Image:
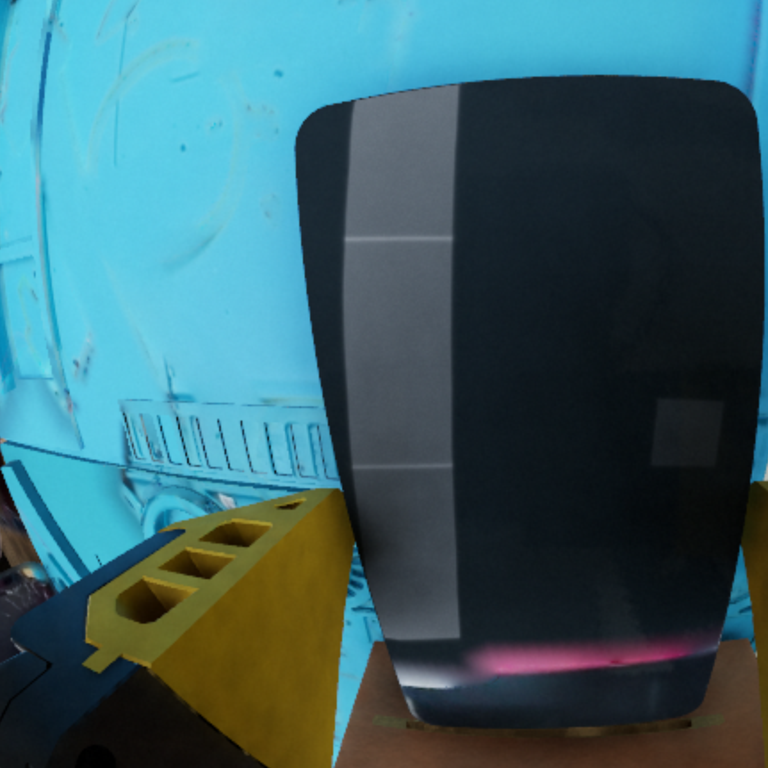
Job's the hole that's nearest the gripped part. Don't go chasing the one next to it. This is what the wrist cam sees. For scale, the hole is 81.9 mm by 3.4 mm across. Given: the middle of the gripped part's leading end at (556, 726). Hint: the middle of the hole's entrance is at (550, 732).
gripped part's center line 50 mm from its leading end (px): (551, 600)
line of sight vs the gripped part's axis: 33.6°
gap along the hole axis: 3.0 mm
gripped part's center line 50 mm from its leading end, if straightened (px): (569, 610)
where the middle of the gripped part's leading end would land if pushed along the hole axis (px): (556, 731)
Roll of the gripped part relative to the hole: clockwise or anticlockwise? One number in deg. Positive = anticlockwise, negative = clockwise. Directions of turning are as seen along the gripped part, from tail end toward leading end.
-0.6
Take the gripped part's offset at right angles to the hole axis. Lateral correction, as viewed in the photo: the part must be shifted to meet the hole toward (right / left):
Left
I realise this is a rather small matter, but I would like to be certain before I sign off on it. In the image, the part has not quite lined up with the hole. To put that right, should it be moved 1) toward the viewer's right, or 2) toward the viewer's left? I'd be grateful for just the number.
2
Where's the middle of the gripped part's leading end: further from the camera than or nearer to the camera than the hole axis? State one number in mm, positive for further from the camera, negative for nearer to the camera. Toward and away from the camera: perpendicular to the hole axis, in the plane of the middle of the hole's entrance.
0.5
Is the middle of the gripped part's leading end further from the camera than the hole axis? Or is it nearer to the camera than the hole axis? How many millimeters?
further, 0.5 mm
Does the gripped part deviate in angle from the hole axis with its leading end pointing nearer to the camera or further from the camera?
nearer
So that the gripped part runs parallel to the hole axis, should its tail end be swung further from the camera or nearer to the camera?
nearer
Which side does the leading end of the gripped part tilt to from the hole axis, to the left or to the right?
right
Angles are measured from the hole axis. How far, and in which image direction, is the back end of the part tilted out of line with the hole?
4.7° to the left
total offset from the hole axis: 1.6 mm
